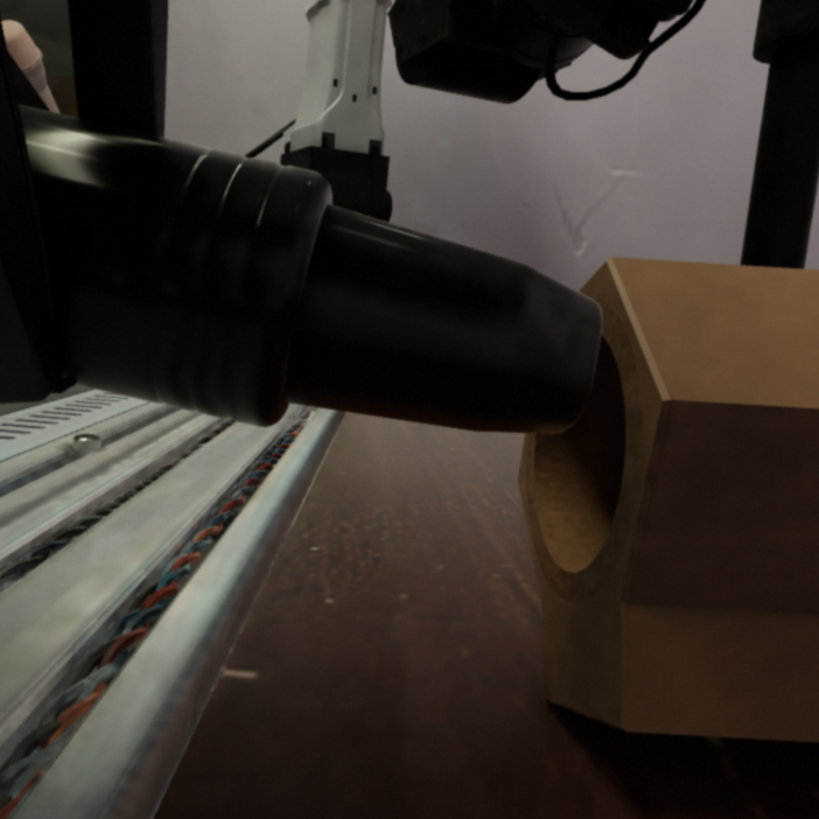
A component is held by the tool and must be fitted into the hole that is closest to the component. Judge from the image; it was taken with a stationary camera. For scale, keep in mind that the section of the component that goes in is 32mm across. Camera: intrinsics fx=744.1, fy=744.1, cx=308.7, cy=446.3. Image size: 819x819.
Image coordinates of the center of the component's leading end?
[579, 369]
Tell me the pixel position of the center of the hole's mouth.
[572, 450]
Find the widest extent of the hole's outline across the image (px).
243 px
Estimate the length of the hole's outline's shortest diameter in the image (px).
90 px
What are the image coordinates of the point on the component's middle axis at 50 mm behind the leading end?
[190, 281]
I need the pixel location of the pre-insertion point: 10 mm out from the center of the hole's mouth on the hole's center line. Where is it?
[502, 446]
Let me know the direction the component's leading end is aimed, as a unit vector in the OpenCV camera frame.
[0.97, 0.23, -0.04]
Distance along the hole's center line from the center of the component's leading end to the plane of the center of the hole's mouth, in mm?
4.5 mm
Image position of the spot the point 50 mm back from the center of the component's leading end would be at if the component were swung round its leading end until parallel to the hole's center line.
[177, 345]
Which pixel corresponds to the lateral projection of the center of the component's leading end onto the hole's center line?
[540, 448]
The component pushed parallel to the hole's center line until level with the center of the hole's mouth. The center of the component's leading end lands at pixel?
[616, 371]
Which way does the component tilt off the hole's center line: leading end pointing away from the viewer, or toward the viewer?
Toward
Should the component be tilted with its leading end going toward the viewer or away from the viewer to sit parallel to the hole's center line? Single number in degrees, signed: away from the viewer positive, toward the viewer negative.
4
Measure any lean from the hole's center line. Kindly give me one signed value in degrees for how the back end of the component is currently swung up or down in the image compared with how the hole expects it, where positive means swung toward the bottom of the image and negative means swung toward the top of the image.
-10°
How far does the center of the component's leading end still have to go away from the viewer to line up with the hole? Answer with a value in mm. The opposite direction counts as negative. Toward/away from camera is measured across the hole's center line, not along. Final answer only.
12.5
